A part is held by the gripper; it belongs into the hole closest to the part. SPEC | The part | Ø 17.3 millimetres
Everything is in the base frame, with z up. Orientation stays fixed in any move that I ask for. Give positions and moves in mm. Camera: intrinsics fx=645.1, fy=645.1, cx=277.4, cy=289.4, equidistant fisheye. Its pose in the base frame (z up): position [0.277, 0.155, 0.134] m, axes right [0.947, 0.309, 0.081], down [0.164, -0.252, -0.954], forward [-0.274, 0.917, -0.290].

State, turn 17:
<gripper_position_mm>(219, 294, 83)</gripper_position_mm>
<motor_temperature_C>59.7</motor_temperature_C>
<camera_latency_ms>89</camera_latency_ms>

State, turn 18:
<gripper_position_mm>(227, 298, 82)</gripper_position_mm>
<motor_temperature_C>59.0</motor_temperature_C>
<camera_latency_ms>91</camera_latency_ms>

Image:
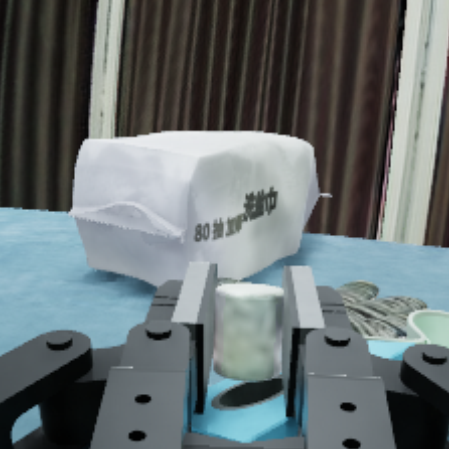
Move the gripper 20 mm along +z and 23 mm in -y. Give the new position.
(227, 275, 102)
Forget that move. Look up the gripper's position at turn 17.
(219, 294, 83)
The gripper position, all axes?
(227, 298, 82)
